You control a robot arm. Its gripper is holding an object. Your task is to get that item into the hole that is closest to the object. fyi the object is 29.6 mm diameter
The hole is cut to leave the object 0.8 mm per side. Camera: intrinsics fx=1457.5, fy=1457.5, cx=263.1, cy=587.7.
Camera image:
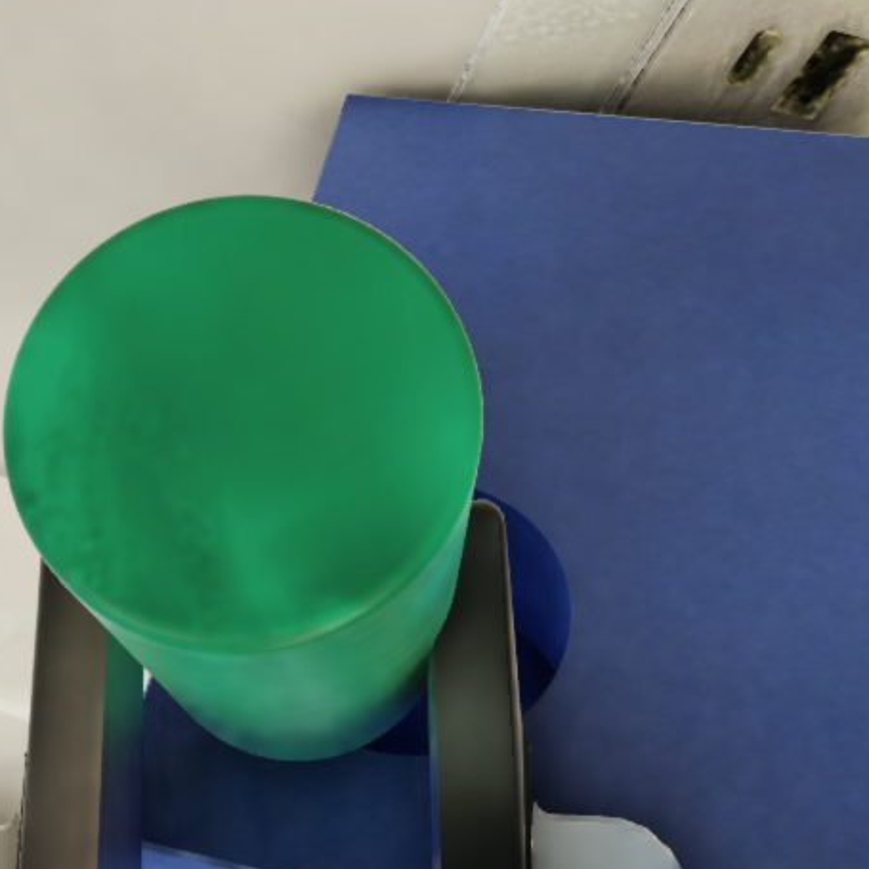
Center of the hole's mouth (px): (415, 612)
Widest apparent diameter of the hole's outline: 305 px
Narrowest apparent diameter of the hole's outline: 272 px
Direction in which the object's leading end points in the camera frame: [0.09, 0.22, 0.97]
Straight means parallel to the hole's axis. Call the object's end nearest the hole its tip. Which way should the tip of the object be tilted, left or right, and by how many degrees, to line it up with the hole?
Right, 2 degrees
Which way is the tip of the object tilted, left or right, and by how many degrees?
Left, 2 degrees
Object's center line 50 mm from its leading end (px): (250, 459)
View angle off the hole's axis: 26°
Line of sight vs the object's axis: 13°
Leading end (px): (298, 614)
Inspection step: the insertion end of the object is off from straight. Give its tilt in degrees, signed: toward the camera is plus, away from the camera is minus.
-14°
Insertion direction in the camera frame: [0.18, 0.44, 0.88]
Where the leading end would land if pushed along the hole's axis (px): (308, 639)
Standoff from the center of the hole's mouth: 6.0 mm
